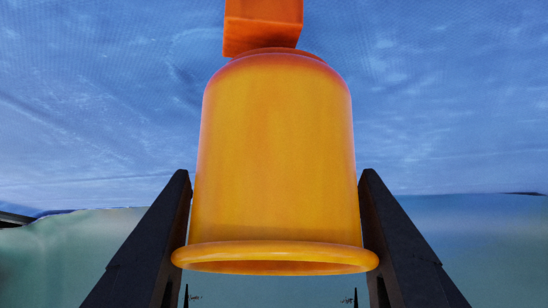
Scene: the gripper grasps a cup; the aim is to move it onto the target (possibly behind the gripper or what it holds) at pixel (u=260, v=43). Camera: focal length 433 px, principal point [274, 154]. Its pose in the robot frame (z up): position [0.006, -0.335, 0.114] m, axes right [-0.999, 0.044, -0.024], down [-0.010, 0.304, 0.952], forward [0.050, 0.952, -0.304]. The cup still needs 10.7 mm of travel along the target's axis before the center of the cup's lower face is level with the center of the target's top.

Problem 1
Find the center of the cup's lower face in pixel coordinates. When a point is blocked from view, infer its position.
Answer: [277, 77]

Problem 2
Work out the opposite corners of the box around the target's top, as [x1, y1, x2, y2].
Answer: [221, 17, 304, 64]

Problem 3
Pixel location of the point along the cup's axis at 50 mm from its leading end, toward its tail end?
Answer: [275, 222]

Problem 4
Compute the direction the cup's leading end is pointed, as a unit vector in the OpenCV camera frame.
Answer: [0.02, -0.94, 0.33]

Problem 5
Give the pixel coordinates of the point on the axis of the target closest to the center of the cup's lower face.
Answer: [259, 71]

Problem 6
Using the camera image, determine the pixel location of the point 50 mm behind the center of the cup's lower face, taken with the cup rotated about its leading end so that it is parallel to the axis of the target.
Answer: [273, 222]

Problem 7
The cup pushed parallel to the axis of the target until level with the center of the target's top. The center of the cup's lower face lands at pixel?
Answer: [278, 50]

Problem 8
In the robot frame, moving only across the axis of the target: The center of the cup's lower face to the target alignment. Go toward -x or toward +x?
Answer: +x

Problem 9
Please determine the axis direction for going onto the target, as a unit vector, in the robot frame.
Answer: [0.00, 0.00, -1.00]

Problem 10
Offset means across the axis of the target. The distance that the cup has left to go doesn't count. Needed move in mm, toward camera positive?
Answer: 4.2 mm

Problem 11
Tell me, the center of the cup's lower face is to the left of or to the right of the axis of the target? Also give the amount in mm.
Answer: right, 6.3 mm

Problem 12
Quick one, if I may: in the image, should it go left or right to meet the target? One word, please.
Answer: left

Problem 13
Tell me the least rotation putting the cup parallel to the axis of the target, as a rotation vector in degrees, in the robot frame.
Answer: [-2, 1, 0]
